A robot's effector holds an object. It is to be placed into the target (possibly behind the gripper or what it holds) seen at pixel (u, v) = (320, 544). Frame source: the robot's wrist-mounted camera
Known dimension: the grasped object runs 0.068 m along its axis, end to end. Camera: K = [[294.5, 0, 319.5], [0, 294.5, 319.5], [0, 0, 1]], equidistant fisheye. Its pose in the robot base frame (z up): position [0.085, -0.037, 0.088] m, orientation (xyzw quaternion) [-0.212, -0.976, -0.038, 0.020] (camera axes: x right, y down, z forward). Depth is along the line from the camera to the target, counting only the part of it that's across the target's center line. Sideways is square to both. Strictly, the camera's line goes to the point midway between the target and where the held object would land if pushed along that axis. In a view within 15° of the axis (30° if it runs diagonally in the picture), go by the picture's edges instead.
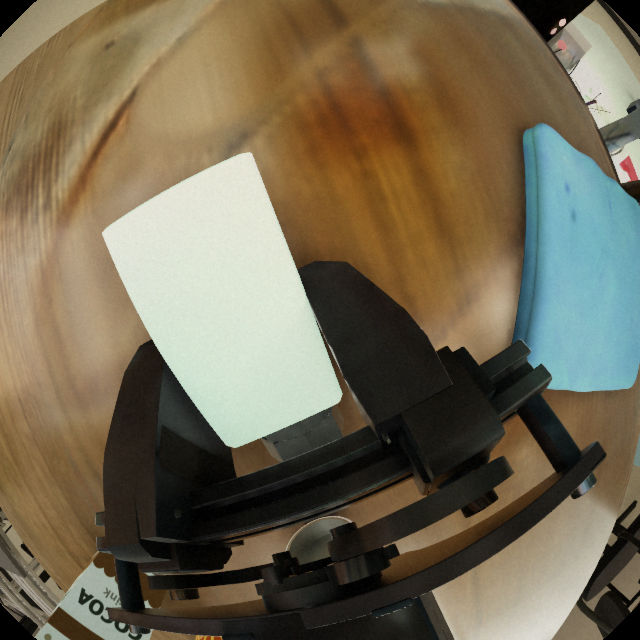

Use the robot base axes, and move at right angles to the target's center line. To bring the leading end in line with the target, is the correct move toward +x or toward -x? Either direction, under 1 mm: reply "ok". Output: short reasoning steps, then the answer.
Move to the right ≈ -14.7 mm, along [-0.95, -0.02, -0.30]
Move further from the camera ≈ 1.5 mm, along [0.30, -0.06, -0.95]
x: -14.7 × -0.95 + 1.5 × 0.3 = 14.4 mm
Final answer: +x

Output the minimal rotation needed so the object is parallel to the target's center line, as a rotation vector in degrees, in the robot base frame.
[0, 0, 0]

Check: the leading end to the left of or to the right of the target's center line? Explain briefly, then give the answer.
Leading end at (308, 438), target at (320, 544)
Gap along the axis ≈ 40.1 mm
Pushed straight in, it lands at (359, 524)
Its miss has a component of 43.4 px to the right
Scale that way ≈ 2.95 px/mm
Offset = 43.4 / 2.95 = 14.7 mm
Final answer: right

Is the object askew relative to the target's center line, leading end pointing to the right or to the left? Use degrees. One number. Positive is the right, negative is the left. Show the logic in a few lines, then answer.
Leading end at (308, 438)
50 mm back along its center line: (221, 266)
If it were straight, that would be at (222, 266)
The difference has a component of 0.9 px to the left
At about 4.06 px/mm, that's 0.9 / 4.06 = 0.2 mm
Its back end leans asin(0.2 / 50) = 0° that way
Final answer: 0

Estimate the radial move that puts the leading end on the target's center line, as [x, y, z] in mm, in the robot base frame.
[14.5, 0.2, 2.9]

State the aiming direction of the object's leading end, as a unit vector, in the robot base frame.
[0.00, 1.00, -0.07]
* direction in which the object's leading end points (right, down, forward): [0.41, 0.90, 0.15]
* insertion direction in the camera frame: [0.41, 0.90, 0.15]
